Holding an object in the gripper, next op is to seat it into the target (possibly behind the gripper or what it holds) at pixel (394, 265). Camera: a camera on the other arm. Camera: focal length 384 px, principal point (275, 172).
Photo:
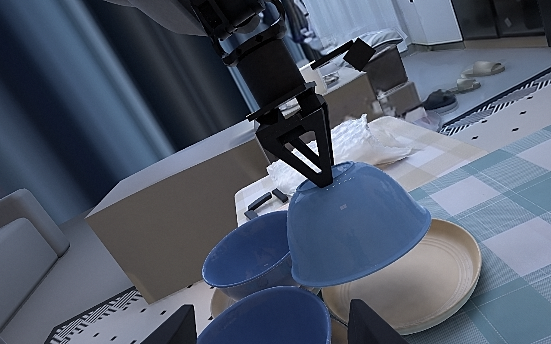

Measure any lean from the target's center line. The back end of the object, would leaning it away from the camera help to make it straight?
No
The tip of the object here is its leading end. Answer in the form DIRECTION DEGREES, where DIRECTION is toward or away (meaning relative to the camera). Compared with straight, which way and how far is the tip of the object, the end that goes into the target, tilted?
toward 11
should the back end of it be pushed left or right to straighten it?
right
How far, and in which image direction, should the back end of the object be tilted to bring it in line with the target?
2° to the right
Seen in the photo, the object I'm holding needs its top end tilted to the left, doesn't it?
No
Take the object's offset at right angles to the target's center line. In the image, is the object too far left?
Yes
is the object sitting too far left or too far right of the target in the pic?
too far left
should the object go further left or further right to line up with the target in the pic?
further right
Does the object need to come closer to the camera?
No.
